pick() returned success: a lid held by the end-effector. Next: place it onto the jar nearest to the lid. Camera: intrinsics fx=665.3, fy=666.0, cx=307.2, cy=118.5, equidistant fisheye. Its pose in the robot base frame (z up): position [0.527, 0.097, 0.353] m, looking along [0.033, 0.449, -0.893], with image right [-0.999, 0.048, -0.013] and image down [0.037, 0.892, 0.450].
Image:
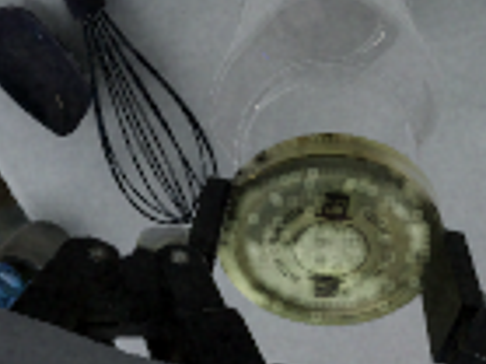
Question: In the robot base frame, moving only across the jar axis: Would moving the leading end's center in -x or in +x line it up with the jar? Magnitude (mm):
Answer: -x, 0.2 mm
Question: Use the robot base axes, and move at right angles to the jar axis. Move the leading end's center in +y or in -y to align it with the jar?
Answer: -y
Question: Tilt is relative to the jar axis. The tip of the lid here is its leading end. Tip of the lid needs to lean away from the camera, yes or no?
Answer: Yes
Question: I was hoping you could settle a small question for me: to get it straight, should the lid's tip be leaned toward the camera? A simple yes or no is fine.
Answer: No
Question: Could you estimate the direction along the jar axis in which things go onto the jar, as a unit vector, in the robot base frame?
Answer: [0.00, 0.00, -1.00]
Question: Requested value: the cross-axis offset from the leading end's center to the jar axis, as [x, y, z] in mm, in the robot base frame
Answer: [-0.2, -8.5, 0.0]
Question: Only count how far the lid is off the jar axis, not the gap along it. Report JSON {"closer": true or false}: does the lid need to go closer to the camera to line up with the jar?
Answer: {"closer": true}
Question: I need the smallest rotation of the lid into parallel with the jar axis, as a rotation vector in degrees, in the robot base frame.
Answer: [4, -2, 0]
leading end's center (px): (330, 226)
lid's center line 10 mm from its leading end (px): (329, 249)
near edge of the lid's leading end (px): (327, 131)
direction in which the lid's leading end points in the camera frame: [0.04, -0.51, 0.86]
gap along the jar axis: 21.6 mm
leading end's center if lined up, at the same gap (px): (330, 202)
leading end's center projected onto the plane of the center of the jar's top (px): (329, 187)
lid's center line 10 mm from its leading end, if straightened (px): (330, 247)
